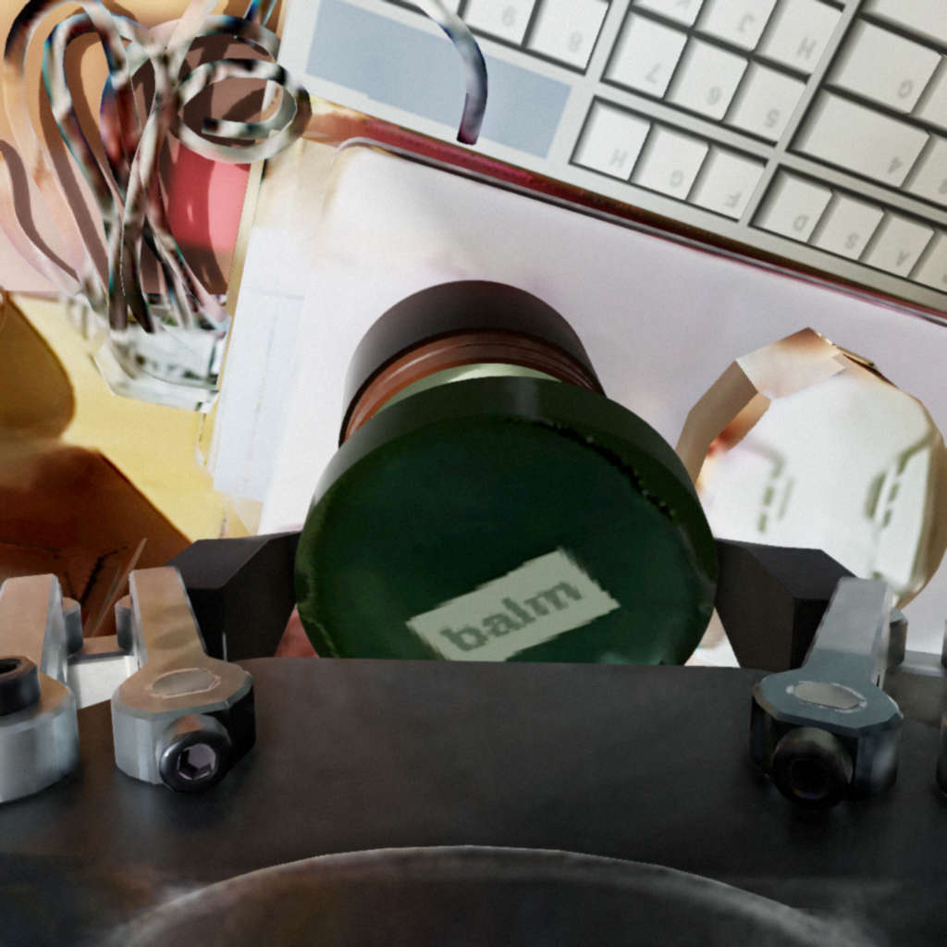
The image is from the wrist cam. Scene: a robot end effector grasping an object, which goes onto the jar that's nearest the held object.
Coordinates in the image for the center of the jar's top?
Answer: [483, 486]
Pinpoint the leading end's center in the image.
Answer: [503, 552]
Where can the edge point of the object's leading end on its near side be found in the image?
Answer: [474, 376]
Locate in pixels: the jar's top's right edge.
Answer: [624, 462]
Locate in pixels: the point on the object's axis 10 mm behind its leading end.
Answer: [504, 583]
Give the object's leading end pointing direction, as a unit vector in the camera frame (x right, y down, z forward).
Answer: [0.01, -0.54, 0.84]
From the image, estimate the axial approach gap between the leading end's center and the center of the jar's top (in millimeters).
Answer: 43.6
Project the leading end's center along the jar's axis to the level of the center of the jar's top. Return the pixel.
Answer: [484, 444]
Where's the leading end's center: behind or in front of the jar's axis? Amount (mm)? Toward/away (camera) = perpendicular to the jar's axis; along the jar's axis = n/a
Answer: 12.3 mm in front
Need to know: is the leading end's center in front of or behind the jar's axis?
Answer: In front
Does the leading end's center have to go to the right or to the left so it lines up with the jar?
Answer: Left
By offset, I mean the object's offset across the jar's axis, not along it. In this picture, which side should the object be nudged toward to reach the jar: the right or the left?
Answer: It should be nudged toward the left.
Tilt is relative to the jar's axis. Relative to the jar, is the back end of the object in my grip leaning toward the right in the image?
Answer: No
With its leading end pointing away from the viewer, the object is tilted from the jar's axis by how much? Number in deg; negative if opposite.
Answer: 1
